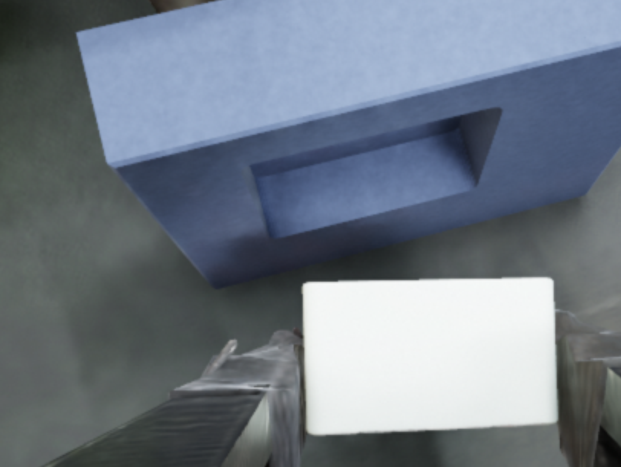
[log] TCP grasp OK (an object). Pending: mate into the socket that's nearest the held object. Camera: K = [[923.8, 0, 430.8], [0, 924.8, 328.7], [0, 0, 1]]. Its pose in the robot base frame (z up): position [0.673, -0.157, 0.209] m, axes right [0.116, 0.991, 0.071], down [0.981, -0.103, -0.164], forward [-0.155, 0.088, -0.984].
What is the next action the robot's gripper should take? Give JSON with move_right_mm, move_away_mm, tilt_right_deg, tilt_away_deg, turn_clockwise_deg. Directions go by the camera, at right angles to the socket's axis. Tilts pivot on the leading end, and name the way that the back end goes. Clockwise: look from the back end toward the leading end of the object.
{"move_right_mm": -2.0, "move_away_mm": 10.4, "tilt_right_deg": 14, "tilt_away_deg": -6, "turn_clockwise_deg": -3}
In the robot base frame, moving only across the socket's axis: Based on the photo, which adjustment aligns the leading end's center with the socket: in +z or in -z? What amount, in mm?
-z, 10.6 mm
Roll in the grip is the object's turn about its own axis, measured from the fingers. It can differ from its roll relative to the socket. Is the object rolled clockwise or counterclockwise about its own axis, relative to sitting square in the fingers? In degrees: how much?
clockwise, 4°
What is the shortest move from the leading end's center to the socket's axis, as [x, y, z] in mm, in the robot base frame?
[0.1, -1.0, -10.6]
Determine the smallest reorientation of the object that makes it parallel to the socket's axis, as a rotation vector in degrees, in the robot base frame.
[1, -7, 13]
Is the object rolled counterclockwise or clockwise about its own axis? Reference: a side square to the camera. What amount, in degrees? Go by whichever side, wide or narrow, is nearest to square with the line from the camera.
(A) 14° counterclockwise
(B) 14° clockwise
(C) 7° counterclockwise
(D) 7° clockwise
D
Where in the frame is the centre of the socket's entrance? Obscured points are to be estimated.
x=374, y=179
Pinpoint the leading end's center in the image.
x=417, y=289
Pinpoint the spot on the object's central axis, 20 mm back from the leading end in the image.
x=421, y=412
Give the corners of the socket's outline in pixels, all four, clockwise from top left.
x=238, y=167, x=505, y=102, x=476, y=189, x=270, y=240
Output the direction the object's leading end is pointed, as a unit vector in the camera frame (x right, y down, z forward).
[-0.03, -1.00, 0.04]
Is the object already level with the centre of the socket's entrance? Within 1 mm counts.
no
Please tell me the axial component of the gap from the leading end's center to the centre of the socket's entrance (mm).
23.2 mm
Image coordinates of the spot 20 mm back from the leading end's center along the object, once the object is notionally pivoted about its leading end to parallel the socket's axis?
x=450, y=408
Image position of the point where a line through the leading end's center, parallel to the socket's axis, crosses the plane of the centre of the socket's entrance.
x=380, y=157
